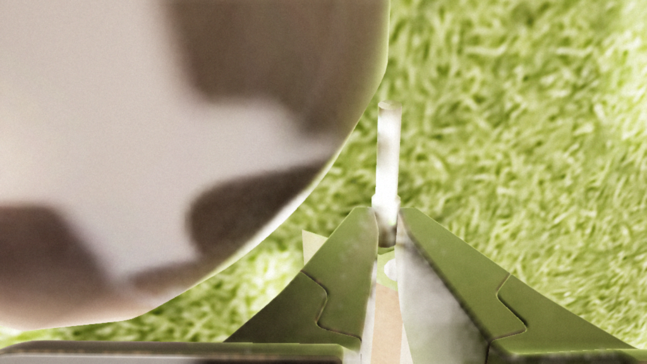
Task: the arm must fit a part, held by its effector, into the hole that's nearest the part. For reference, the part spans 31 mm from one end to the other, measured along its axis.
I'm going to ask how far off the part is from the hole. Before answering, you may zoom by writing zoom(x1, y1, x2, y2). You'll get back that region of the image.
zoom(230, 60, 490, 320)
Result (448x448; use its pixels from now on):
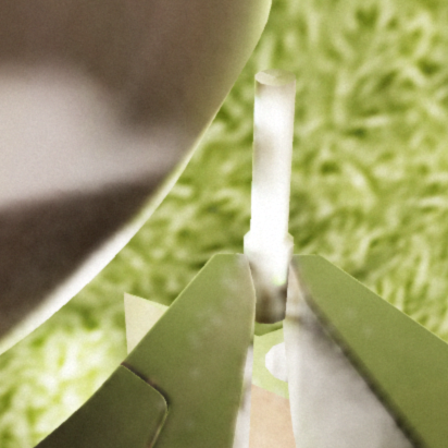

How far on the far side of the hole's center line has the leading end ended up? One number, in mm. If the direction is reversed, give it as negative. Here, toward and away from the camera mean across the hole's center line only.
-4

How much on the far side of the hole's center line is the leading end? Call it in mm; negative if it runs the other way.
-4
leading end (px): [265, 308]
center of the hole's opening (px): [297, 362]
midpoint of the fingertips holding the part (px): [258, 294]
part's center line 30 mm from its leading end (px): [275, 86]
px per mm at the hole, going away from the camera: 5.0
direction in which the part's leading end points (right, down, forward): [0.03, 0.84, 0.54]
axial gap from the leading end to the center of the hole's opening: 11 mm
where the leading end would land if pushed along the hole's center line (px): [263, 377]
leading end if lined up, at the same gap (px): [302, 293]
